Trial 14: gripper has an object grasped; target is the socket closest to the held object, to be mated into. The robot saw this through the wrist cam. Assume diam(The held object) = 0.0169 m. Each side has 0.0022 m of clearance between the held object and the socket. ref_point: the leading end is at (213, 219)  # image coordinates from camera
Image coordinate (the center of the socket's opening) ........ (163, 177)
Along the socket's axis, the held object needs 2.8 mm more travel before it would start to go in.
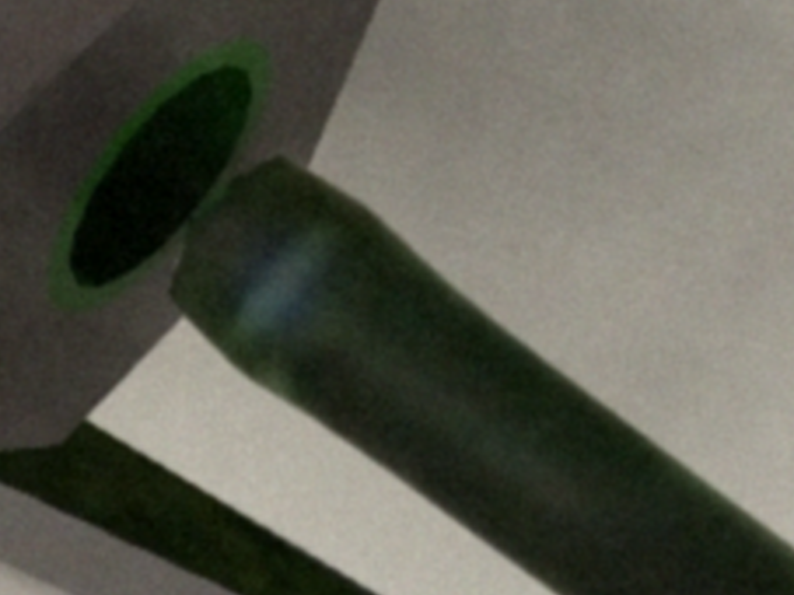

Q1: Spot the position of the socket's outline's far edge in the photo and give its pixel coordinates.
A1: (199, 205)
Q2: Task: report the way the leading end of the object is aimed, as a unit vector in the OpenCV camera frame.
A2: [-0.78, -0.56, 0.27]
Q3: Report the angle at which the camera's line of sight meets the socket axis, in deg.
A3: 69.2°
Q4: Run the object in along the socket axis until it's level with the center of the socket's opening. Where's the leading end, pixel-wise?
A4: (188, 200)
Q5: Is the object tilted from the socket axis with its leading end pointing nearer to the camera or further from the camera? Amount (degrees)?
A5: nearer, 0.7°
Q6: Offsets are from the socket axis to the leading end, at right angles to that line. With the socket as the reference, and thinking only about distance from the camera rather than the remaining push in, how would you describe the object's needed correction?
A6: Closer to the camera
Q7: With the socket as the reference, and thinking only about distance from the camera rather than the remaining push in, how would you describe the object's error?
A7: Further from the camera than the target
